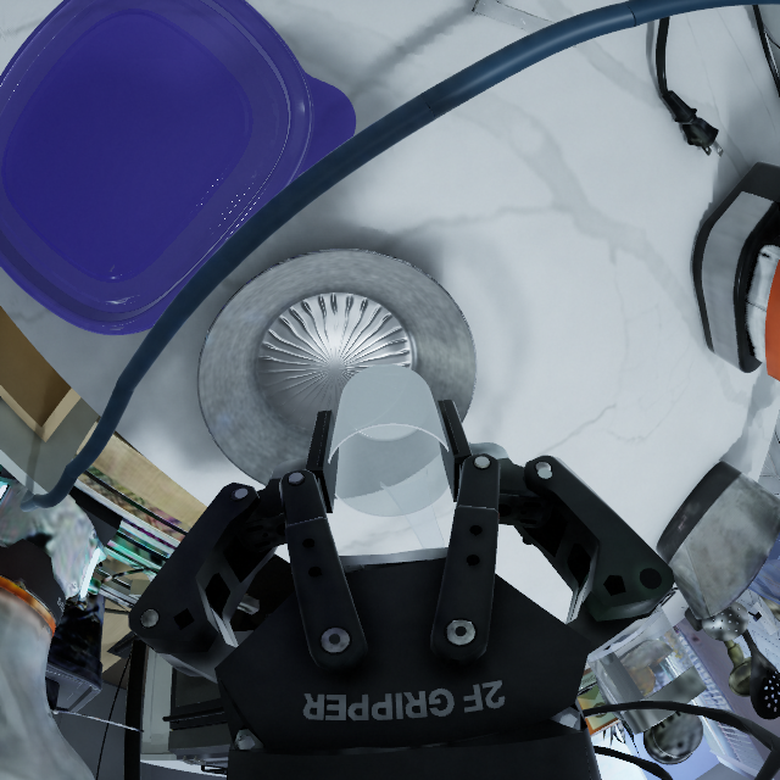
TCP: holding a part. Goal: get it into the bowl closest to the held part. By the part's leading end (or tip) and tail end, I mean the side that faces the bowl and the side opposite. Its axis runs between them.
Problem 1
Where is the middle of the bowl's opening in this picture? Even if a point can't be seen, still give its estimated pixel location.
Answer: (342, 396)
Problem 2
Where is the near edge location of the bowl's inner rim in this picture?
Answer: (294, 259)
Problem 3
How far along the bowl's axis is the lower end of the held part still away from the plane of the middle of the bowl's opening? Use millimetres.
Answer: 4 mm
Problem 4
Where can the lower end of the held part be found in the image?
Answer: (386, 404)
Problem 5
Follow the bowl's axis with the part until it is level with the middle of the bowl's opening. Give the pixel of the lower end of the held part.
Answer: (384, 399)
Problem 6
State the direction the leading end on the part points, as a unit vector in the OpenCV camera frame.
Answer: [-0.04, -0.51, 0.86]
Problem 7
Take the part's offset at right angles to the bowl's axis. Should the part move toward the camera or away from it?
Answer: toward
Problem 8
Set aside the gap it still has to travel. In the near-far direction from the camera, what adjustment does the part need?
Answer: Move it nearer the camera.
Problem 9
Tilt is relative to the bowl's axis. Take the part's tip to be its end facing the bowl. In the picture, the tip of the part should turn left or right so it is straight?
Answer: left
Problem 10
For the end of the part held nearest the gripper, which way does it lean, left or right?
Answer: left
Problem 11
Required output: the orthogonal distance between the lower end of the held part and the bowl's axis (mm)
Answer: 21
